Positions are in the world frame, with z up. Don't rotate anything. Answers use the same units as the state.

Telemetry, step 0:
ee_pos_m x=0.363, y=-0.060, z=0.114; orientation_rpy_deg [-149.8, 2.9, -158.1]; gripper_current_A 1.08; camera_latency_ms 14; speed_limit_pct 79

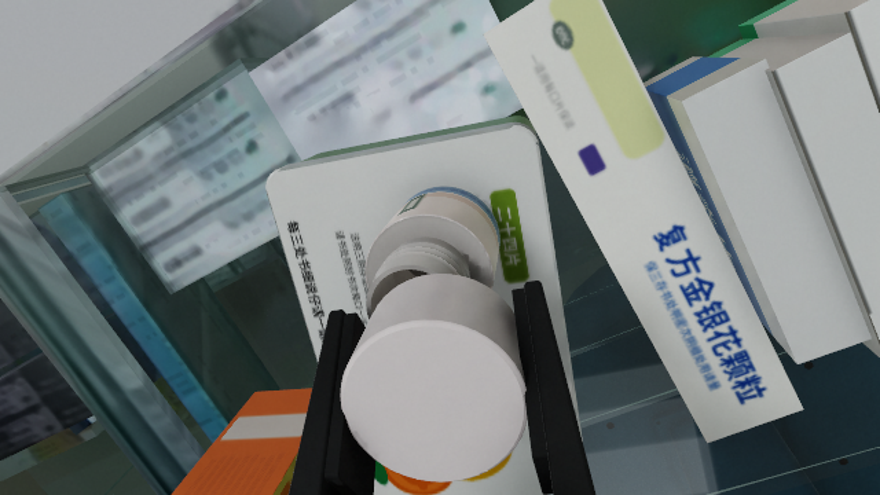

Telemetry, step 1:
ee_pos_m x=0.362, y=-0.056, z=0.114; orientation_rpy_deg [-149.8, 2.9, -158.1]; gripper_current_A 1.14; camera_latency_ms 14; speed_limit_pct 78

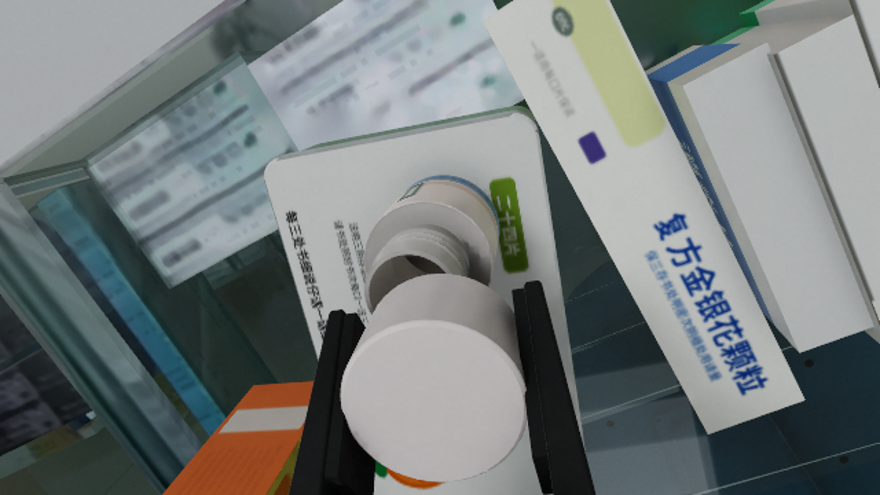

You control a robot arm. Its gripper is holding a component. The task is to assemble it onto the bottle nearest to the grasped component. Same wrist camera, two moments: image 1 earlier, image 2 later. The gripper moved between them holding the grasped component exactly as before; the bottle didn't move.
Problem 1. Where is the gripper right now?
x=0.362, y=-0.056, z=0.114
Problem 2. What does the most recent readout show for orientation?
[-149.8, 2.9, -158.1]
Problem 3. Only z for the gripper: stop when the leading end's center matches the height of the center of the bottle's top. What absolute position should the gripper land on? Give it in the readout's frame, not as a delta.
x=0.362, y=-0.056, z=0.106
